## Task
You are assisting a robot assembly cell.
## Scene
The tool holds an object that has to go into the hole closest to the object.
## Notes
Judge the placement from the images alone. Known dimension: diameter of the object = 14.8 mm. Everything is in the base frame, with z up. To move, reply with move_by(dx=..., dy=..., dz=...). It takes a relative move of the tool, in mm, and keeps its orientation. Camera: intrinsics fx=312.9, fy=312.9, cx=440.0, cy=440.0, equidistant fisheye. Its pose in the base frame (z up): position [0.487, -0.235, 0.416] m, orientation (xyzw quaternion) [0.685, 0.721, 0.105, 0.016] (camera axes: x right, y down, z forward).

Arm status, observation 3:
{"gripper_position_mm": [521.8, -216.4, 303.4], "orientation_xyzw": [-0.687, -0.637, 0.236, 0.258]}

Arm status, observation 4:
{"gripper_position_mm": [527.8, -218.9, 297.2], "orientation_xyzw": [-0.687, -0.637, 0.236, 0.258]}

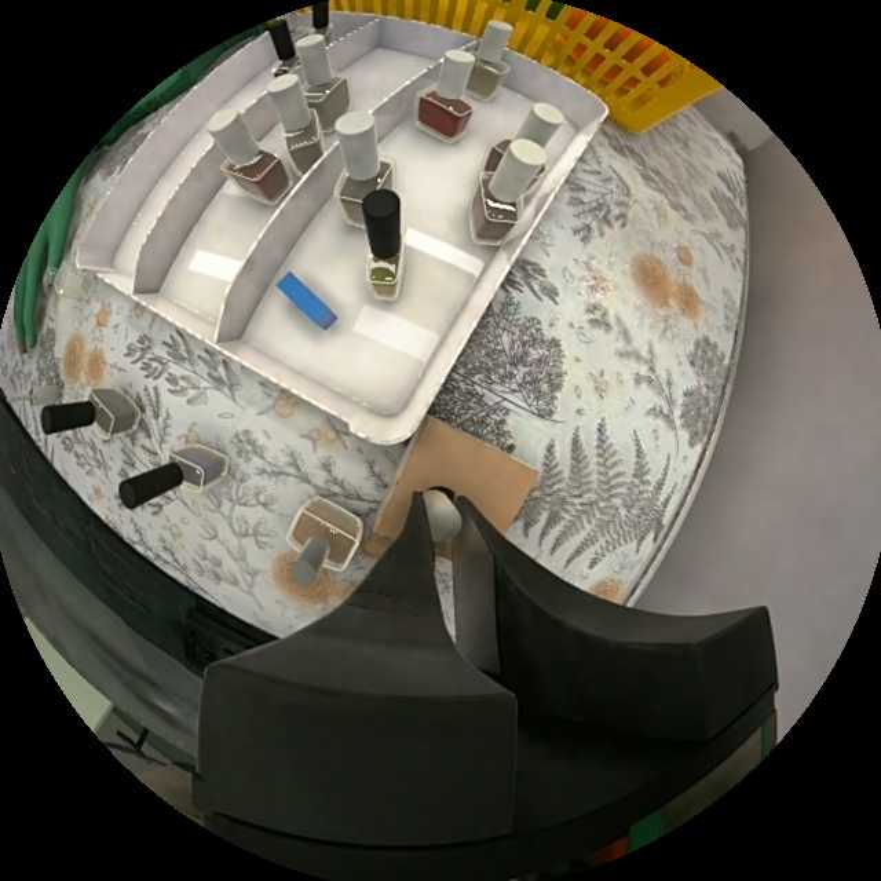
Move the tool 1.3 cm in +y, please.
move_by(dx=0.0, dy=13.0, dz=0.0)
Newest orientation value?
[-0.687, -0.637, 0.236, 0.258]
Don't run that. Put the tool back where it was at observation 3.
move_by(dx=-6.0, dy=2.5, dz=6.2)
